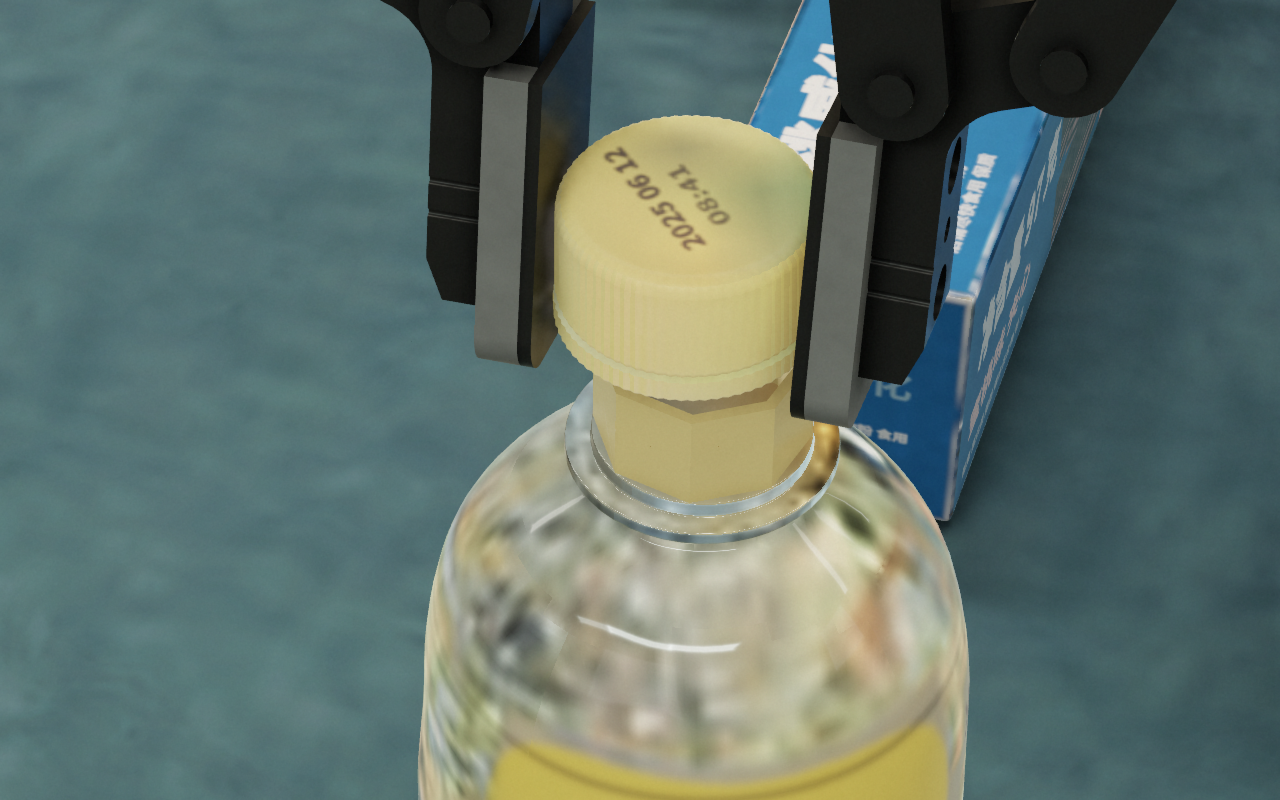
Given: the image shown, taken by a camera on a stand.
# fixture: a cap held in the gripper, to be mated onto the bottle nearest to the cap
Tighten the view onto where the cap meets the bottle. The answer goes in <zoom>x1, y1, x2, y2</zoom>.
<zoom>420, 80, 890, 550</zoom>
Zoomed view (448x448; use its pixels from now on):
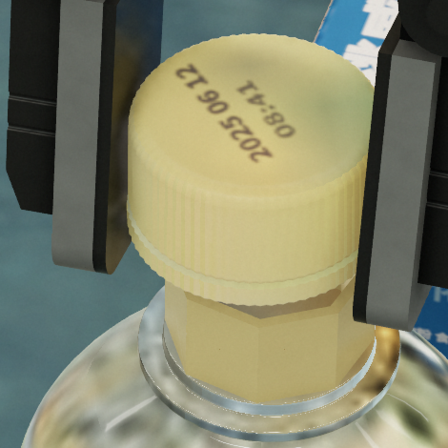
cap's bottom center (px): [256, 217]
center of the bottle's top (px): [271, 253]
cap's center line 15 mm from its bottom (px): [257, 122]
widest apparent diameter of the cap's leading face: 259 px
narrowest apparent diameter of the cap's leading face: 175 px
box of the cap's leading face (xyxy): [127, 131, 386, 307]
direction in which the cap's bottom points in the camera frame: [0.00, 0.72, 0.69]
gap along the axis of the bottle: 7 mm
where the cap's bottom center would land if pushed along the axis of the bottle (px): [255, 261]

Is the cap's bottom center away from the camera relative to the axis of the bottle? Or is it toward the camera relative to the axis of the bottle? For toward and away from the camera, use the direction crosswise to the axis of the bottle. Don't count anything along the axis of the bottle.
toward

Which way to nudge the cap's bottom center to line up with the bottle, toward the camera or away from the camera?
away

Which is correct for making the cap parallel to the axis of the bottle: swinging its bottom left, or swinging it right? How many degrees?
left, 1°
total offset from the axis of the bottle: 2 mm
